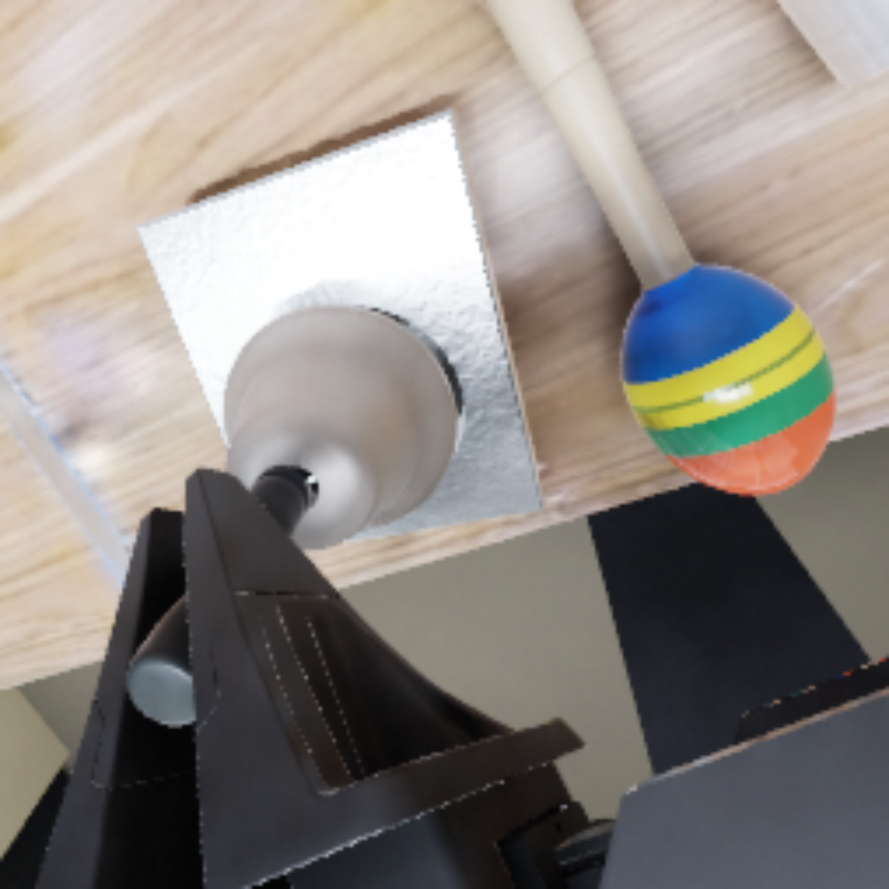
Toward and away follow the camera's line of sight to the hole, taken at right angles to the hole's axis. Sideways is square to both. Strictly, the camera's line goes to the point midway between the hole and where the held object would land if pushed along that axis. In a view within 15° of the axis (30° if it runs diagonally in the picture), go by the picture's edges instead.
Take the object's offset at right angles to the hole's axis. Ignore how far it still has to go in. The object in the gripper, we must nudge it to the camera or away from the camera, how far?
Away from the camera, 5.4 mm.
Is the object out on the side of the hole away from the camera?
No
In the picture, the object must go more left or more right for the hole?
More right
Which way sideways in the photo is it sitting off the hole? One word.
left
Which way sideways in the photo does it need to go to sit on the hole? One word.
right
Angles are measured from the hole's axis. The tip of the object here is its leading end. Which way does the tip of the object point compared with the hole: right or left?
Right
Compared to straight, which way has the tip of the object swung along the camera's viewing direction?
Away from the camera
